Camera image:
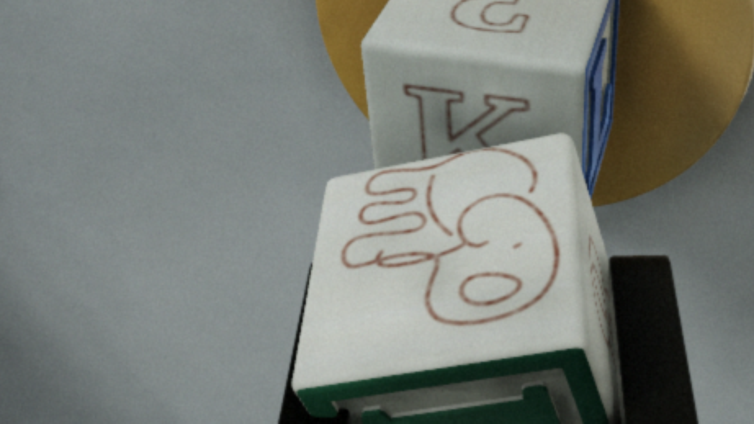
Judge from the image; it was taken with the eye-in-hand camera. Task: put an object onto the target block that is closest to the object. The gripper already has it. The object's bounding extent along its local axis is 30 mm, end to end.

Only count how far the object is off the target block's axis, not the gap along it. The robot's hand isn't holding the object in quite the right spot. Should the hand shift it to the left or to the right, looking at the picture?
It should shift it to the left.

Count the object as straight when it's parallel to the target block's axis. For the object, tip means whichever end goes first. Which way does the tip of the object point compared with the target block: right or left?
Left

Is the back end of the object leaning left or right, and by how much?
Right, 15°

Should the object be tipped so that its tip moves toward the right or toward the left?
Its tip should move toward the right.

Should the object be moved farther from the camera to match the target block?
No

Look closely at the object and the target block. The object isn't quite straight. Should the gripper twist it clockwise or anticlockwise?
clockwise

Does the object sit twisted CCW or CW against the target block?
It sits twisted 13° CCW.
